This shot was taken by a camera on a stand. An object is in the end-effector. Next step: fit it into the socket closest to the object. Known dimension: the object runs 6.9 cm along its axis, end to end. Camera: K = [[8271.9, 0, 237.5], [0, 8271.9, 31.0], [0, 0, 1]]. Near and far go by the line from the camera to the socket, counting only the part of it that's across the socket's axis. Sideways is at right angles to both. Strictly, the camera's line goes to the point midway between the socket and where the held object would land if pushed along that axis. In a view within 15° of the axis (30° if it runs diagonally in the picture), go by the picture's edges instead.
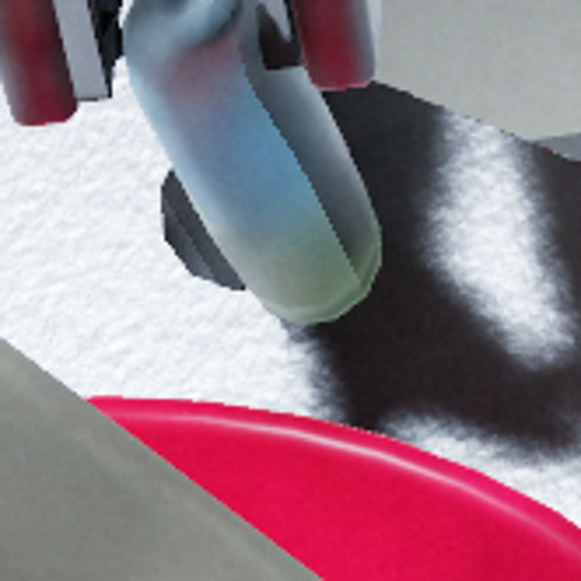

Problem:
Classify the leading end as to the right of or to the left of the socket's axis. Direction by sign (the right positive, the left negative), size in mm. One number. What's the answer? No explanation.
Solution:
+1.5

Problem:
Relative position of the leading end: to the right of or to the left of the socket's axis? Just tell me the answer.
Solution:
right

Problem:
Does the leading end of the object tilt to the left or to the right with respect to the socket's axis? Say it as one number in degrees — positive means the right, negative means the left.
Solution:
0

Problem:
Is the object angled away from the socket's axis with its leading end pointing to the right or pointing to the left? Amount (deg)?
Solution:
0 degrees

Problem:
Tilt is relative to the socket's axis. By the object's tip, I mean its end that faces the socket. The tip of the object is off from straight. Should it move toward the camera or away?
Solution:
toward

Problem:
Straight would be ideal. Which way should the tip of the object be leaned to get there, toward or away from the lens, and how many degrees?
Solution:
Toward the lens, 3°

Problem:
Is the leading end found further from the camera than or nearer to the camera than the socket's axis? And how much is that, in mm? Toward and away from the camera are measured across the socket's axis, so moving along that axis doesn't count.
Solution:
6.1 mm nearer

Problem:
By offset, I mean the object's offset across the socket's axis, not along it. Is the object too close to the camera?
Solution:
Yes.

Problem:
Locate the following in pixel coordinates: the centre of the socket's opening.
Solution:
(253,198)

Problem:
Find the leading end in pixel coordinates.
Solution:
(313,255)

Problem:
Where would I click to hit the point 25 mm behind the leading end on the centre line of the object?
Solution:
(261,159)

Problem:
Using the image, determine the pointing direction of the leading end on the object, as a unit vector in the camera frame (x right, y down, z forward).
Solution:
[0.14, 0.27, 0.95]

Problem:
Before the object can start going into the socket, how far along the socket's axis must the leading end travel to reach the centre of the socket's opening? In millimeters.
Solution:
1.5 mm

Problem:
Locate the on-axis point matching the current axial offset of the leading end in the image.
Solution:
(250,191)

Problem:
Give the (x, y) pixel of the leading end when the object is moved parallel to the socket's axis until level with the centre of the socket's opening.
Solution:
(316,262)

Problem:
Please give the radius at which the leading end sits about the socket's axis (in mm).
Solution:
6.3
